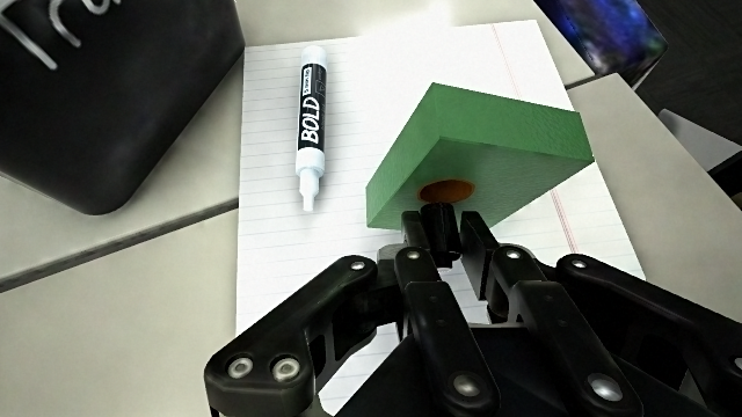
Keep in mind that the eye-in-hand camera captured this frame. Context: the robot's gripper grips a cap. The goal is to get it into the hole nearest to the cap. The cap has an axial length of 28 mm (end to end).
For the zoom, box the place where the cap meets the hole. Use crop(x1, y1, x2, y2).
crop(380, 170, 510, 300)
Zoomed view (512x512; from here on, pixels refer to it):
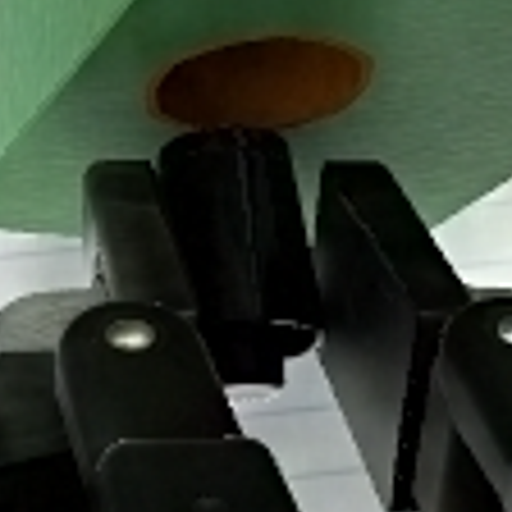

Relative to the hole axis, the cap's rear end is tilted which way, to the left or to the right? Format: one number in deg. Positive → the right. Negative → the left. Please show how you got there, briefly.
Leading end at [222, 150]
20 mm back along its center line: [237, 319]
If it were straight, that would be at [241, 318]
The difference has a component of 4.1 px to the left
At about 9.36 px/mm, that's 4.1 / 9.36 = 0.4 mm
Its rear end leans asin(0.4 / 20) = 1° that way, so its leading end points to the right
Answer: -1

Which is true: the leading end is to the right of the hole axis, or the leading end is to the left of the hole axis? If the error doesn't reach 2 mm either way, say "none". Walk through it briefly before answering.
Leading end at [222, 150], hole at [257, 87]
Gap along the axis ≈ 2.1 mm
Pushed straight in, it lands at [220, 134]
Its miss has a component of 41.7 px to the left
Scale that way ≈ 9.18 px/mm
Offset = 41.7 / 9.18 = 4.5 mm
Answer: Left

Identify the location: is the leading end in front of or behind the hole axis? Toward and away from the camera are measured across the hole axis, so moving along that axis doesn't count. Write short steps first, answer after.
Leading end at [222, 150], hole at [257, 87]
Gap along the axis ≈ 2.1 mm
Pushed straight in, it lands at [220, 134]
Its miss has a component of 42.0 px away from the viewer
Scale that way ≈ 3.83 px/mm
Offset = 42.0 / 3.83 = 11.0 mm
Answer: Behind

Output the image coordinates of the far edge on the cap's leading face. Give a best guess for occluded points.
[226, 175]

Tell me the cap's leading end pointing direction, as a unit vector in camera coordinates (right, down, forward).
[-0.01, -0.92, 0.40]

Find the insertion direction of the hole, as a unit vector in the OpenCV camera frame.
[-0.03, -0.91, 0.41]

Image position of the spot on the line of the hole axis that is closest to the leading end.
[259, 104]
